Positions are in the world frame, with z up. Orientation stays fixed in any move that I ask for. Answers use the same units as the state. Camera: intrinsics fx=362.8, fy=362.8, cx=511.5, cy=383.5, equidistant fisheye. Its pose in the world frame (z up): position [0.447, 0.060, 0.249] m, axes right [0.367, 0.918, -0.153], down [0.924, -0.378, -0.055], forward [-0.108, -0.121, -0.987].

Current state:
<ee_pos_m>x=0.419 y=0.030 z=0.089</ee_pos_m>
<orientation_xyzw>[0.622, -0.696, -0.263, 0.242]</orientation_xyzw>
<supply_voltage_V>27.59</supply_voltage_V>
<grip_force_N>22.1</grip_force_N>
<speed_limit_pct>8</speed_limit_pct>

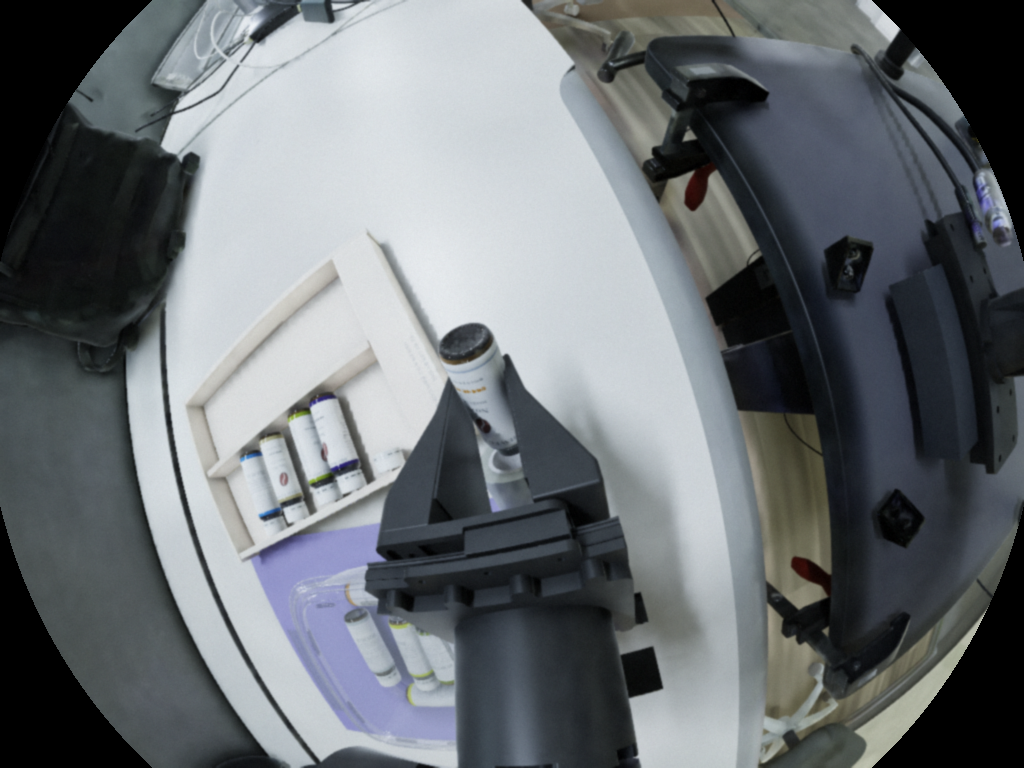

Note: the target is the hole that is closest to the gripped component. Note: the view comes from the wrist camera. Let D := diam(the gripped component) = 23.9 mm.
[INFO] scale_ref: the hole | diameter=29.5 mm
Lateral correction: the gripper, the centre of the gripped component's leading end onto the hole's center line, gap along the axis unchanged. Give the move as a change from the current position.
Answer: x=-0.002 y=-0.001 z=-0.004
